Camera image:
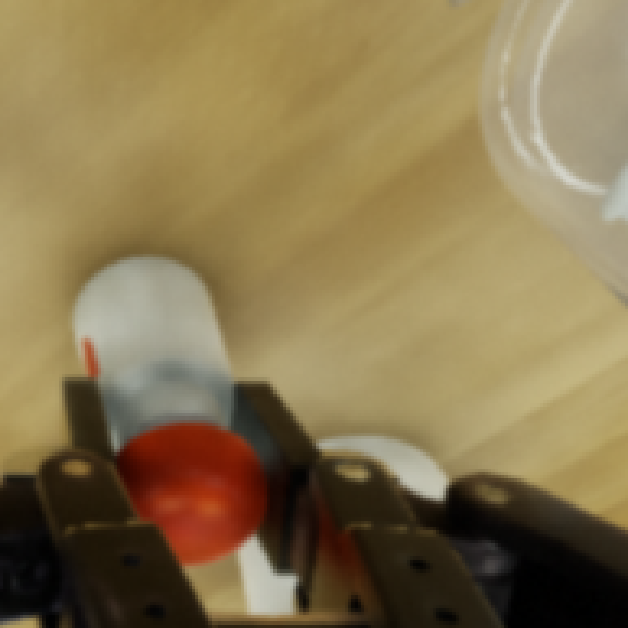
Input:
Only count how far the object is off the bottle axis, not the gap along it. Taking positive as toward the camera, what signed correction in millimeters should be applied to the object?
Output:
-3 mm

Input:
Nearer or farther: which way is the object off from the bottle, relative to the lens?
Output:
Nearer

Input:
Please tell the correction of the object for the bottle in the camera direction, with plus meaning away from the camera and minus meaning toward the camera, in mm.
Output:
+3 mm
